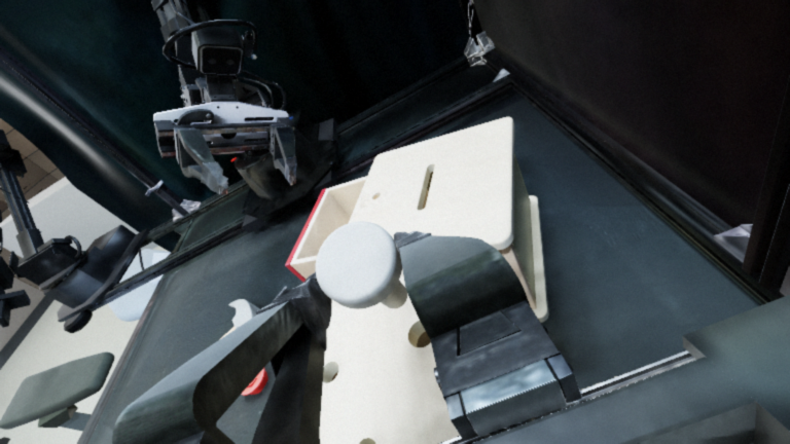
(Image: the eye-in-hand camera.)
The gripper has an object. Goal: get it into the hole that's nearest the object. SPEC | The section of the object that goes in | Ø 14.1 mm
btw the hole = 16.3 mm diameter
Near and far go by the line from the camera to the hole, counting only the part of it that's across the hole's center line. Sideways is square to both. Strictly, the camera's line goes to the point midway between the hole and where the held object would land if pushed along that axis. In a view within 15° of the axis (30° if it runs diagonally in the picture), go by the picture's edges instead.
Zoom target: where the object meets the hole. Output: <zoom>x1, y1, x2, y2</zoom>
<zoom>310, 210, 480, 380</zoom>
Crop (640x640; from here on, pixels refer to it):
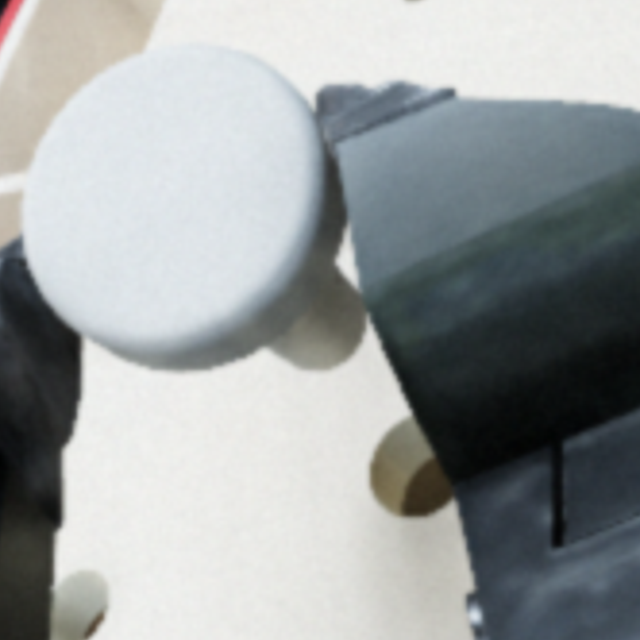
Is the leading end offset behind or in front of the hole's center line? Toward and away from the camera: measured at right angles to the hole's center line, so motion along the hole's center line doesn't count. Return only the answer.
behind
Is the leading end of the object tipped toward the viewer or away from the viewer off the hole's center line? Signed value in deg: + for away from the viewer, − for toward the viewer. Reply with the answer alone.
21
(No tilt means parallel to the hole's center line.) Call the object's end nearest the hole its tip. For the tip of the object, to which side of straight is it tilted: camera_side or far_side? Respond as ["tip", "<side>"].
["tip", "far_side"]
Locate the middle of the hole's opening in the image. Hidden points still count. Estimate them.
(420, 463)
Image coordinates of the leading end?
(320, 322)
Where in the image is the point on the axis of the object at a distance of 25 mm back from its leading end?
(261, 270)
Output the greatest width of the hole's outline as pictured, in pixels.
114 px
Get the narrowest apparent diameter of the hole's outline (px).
93 px
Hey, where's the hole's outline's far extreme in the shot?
(390, 428)
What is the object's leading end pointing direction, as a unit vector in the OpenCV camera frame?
[0.29, 0.43, 0.86]
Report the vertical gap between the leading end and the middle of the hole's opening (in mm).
26.9 mm
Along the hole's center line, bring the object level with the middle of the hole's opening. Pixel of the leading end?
(401, 418)
